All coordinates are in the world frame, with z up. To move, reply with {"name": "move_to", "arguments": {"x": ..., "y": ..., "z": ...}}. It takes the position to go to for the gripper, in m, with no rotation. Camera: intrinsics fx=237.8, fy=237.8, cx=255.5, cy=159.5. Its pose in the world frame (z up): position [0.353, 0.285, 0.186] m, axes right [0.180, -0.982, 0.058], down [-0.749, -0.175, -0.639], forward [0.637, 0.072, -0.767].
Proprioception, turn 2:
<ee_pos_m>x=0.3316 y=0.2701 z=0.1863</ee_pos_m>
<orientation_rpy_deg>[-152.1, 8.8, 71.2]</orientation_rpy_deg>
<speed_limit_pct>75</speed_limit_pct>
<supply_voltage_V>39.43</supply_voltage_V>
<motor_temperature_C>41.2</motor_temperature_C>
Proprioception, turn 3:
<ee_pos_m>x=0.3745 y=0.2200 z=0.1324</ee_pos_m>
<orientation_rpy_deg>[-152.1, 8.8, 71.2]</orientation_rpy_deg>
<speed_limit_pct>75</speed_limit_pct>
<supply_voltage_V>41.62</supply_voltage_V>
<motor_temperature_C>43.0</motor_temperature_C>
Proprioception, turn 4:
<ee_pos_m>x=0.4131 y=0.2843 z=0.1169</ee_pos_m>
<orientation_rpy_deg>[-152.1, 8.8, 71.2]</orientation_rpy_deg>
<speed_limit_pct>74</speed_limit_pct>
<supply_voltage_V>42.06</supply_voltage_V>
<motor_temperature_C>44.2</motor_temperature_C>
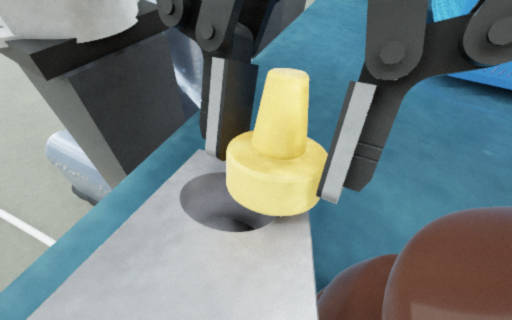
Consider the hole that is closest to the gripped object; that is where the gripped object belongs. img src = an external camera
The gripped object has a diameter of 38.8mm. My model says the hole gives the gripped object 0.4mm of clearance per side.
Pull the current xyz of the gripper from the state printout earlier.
x=0.4131 y=0.2843 z=0.1169

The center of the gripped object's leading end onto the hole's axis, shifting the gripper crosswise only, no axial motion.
{"name": "move_to", "arguments": {"x": 0.4075, "y": 0.3000, "z": 0.1204}}
